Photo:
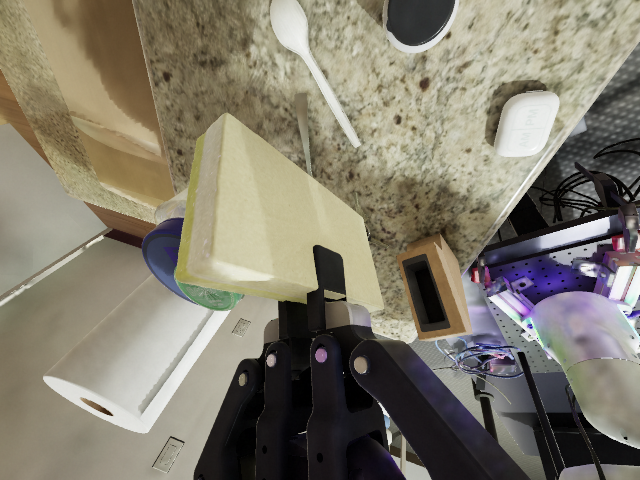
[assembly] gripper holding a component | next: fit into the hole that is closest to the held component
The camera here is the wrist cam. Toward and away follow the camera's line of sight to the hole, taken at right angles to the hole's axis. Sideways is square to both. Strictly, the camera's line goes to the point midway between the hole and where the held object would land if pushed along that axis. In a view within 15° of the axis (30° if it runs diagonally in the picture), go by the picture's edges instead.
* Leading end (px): [359, 264]
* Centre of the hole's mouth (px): [423, 291]
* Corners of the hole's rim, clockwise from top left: [404, 266], [425, 259], [445, 320], [421, 325]
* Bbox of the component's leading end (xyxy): [338, 217, 385, 317]
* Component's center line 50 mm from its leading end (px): [314, 241]
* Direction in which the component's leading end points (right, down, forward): [0.60, 0.32, 0.73]
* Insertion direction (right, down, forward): [0.60, 0.31, 0.74]

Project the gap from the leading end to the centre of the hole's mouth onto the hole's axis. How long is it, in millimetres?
Can't tell exactly from this far: probably 136 to 170 mm. A closer look would settle it.
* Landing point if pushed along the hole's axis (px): [427, 297]

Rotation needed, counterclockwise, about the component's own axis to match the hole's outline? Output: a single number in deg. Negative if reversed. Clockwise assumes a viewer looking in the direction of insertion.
-1

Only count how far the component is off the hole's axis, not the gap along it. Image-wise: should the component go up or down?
Up

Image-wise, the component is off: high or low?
Low

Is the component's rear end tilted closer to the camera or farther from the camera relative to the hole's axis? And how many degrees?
Farther, 1°

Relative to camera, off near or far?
Near

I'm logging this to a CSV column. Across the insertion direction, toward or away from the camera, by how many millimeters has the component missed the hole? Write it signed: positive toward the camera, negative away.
7.0
